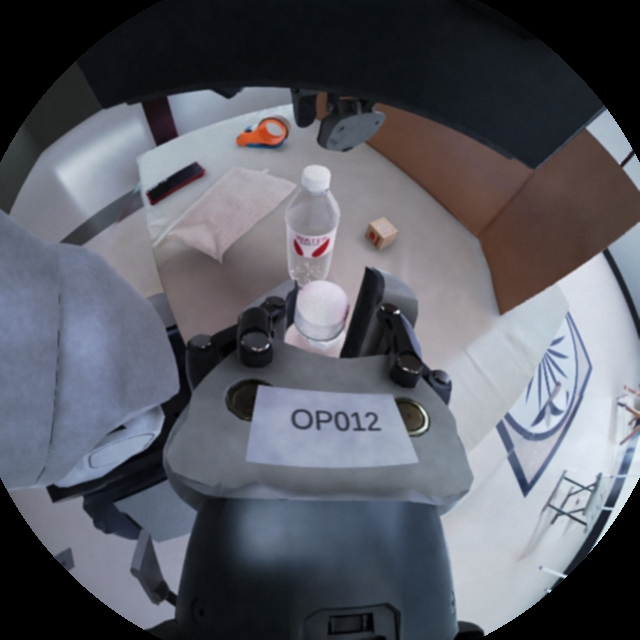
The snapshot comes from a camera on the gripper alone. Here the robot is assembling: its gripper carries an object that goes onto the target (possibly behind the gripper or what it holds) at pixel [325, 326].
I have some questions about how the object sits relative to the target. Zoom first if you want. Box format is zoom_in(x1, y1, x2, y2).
zoom_in(260, 270, 360, 370)
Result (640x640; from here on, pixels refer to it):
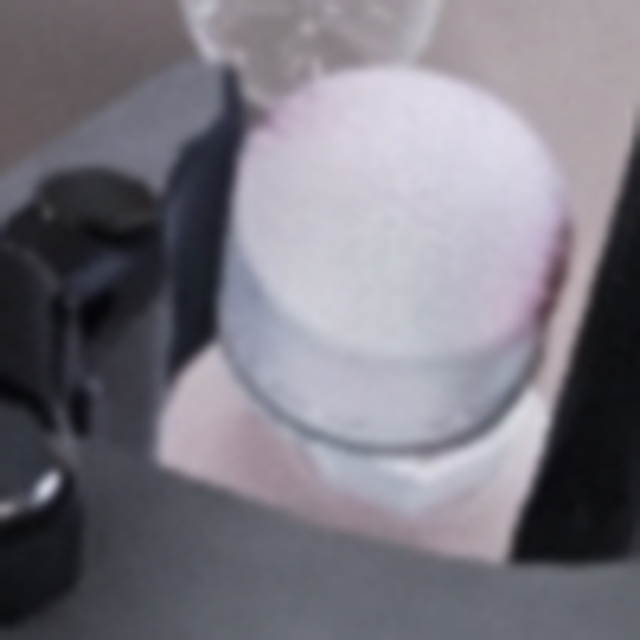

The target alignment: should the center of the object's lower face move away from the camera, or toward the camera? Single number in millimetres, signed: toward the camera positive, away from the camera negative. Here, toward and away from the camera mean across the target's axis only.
-2.7

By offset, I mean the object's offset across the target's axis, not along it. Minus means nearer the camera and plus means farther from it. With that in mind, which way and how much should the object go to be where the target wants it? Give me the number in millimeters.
+2.7 mm

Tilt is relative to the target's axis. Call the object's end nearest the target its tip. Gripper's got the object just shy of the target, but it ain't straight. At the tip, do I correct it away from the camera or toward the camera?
Away

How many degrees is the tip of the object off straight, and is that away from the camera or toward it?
8°, toward the camera

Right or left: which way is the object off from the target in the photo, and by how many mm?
Left, 5.5 mm

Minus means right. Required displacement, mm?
-5.5 mm
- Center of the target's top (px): [419, 358]
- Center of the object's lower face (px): [380, 306]
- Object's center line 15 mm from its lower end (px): [402, 229]
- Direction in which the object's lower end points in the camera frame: [-0.13, 0.46, 0.88]
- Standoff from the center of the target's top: 18.7 mm
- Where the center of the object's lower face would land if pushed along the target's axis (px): [364, 364]
